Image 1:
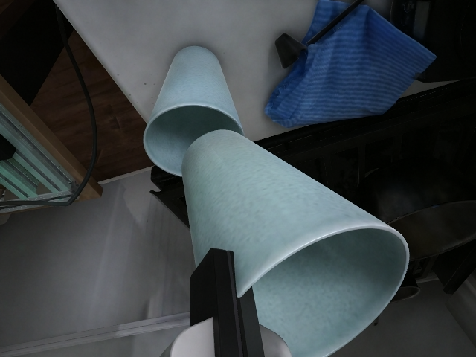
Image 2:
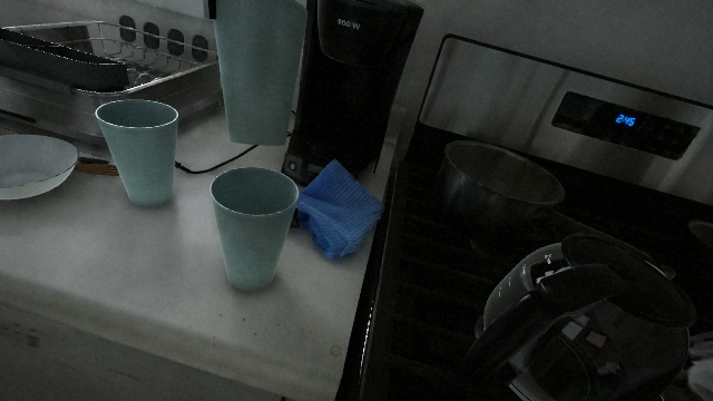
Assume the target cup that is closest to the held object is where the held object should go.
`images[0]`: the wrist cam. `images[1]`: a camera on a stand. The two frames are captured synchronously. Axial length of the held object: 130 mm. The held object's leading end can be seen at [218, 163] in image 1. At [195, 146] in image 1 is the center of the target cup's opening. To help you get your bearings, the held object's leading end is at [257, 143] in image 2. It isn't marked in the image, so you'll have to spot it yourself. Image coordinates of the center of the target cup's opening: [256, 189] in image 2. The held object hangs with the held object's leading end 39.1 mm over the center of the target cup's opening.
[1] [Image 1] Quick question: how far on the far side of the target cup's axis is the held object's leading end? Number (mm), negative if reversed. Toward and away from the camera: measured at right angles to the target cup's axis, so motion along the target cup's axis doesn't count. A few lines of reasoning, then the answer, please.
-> Image 1: leading end at [218, 163], target cup at [195, 146]
Image 2: leading end at [257, 143], target cup at [256, 189]
Let g be the gap along the axis, d the offset away from image 1's camera, and s the offset to the right in image 1
s ≈ 17.8 mm
In image 1 it looks 12.6 mm out along the axis: 0.7 g + 0.72 d - 0.04 s = 12.6
In image 2 it looks 47.1 mm out along the axis: 0.82 g - 0.4 d + 0.4 s = 47.1
Solving: g = 39.2 mm, d = -19.6 mm
Answer: -19.6
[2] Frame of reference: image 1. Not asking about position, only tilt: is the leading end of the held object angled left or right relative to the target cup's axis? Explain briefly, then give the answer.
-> Leading end at [218, 163]
50 mm back along its center line: [242, 201]
If it were straight, that would be at [221, 221]
The difference has a component of 20.7 px right
At about 1.59 px/mm, that's 20.7 / 1.59 = 13.0 mm
Its back end leans asin(13.0 / 50) = 15° that way, so its leading end points left
Answer: Left
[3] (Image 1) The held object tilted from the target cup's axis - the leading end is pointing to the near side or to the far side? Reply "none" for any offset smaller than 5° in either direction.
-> Far side
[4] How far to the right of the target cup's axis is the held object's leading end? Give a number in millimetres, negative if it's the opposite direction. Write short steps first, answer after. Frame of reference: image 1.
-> Leading end at [218, 163], target cup at [195, 146]
Gap along the axis ≈ 39.1 mm
Pushed straight in, it lands at [216, 129]
Its miss has a component of 20.8 px right
Scale that way ≈ 1.17 px/mm
Offset = 20.8 / 1.17 = 17.8 mm
Answer: 17.8
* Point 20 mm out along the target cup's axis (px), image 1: [195, 163]
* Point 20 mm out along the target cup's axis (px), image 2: [257, 172]
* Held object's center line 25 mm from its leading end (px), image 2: [258, 118]
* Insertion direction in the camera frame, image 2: [-0.22, 0.80, 0.55]
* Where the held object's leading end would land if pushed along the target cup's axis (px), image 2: [256, 175]
